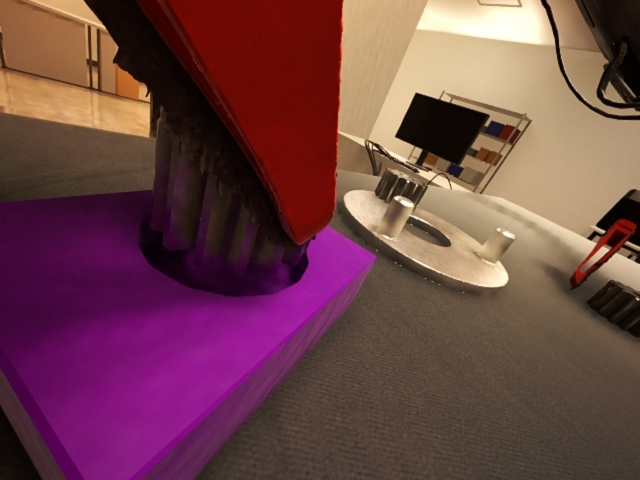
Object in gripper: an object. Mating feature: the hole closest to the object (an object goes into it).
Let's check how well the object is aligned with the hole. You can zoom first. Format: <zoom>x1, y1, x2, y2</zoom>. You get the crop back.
<zoom>130, 140, 420, 430</zoom>
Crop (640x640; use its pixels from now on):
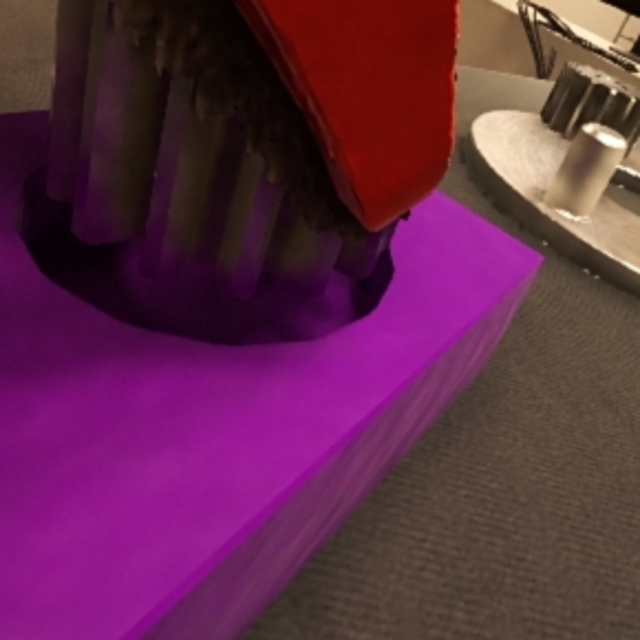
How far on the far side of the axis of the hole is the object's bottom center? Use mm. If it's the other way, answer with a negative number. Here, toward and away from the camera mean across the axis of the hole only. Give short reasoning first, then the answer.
Bottom at (235, 195), hole at (227, 219)
Gap along the axis ≈ 2.5 mm
Pushed straight in, it lands at (231, 211)
Its miss has a component of 8.7 px to the far side
Scale that way ≈ 4.02 px/mm
Offset = 8.7 / 4.02 = 2.2 mm
Answer: 2.2
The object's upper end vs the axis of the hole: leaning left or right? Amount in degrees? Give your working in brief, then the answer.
Bottom at (235, 195)
10 mm back along its center line: (252, 128)
If it were straight, that would be at (251, 127)
The difference has a component of 0.4 px right
At about 8.47 px/mm, that's 0.4 / 8.47 = 0.0 mm
Its upper end leans asin(0.0 / 10) = 0° that way
Answer: 0°
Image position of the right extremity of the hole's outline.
(393, 255)
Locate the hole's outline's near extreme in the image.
(197, 342)
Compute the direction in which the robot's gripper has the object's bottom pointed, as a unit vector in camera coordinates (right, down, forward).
[-0.35, 0.82, 0.45]
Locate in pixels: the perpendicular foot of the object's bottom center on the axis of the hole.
(231, 203)
